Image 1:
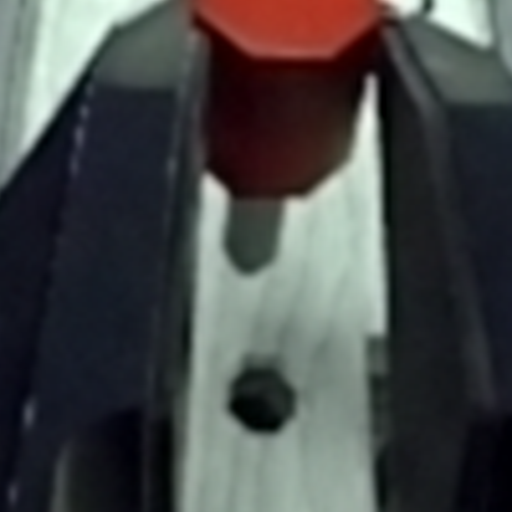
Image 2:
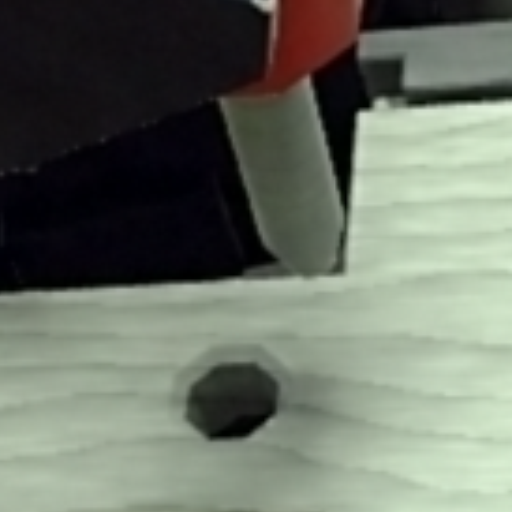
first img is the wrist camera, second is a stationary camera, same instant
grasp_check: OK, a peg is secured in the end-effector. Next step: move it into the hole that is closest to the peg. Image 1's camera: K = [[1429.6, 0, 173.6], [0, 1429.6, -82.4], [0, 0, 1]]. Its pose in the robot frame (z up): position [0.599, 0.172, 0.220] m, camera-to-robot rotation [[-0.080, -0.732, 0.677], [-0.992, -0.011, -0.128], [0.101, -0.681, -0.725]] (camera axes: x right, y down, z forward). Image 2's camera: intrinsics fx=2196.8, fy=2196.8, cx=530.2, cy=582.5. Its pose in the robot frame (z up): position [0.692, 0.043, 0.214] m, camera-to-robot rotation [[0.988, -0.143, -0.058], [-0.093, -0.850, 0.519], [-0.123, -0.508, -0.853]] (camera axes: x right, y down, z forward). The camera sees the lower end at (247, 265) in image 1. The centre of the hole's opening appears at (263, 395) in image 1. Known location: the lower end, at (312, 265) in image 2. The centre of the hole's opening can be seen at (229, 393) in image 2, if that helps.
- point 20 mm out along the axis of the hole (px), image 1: (295, 299)
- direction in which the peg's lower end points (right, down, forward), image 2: [0.11, 0.56, 0.82]
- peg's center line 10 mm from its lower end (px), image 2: (285, 165)
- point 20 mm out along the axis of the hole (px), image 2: (158, 222)
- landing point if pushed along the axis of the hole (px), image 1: (233, 316)
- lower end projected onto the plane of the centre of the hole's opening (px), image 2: (342, 353)
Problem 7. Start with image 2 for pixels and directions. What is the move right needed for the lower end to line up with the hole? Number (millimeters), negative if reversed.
-9
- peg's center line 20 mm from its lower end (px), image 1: (263, 150)
